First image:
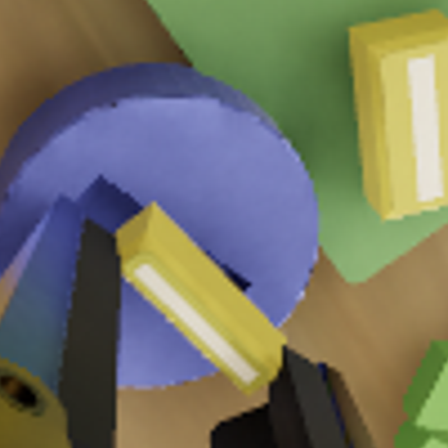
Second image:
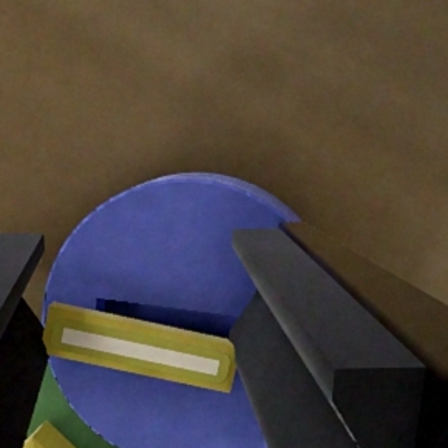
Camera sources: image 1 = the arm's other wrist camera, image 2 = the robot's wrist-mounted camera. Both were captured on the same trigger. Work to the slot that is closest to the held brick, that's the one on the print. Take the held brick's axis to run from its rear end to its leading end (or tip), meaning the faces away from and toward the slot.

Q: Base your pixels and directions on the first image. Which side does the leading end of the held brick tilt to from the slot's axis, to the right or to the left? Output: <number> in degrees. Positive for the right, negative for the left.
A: 15
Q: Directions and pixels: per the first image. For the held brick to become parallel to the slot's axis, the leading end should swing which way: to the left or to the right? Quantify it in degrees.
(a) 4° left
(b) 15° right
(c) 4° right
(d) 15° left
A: d
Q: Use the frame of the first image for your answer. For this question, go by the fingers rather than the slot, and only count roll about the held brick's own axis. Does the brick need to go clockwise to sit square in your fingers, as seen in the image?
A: No
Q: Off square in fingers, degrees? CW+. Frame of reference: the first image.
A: +13°
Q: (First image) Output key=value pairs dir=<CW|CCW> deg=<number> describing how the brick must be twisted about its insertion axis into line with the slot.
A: dir=CCW deg=6
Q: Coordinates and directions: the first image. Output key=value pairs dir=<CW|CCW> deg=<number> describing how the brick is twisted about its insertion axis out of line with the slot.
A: dir=CW deg=6
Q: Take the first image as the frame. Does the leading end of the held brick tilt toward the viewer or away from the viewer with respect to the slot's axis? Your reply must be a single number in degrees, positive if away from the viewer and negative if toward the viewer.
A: 5
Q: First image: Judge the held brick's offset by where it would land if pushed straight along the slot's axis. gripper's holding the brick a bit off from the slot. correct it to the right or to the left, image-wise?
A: to the left
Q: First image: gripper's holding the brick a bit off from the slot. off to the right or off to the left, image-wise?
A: to the right
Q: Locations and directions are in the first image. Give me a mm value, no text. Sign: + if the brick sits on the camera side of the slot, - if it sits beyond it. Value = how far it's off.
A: -5.5
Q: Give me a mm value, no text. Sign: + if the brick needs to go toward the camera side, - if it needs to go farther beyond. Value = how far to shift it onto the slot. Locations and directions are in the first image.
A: 5.5
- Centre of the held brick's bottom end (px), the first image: (203, 285)
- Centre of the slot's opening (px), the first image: (160, 251)
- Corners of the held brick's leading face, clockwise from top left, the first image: (116, 230), (153, 201), (286, 338), (249, 363)
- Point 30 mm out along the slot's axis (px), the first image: (197, 353)
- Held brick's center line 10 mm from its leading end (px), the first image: (198, 319)
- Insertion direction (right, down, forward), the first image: [-0.20, -0.35, 0.92]
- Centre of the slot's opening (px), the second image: (183, 334)
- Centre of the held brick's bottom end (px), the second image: (139, 343)
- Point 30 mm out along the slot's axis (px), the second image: (153, 387)
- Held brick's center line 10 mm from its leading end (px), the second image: (140, 350)
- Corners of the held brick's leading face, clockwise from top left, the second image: (54, 301), (233, 340), (222, 383), (45, 345)
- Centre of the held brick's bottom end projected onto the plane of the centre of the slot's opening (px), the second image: (145, 334)
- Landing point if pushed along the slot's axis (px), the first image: (196, 269)
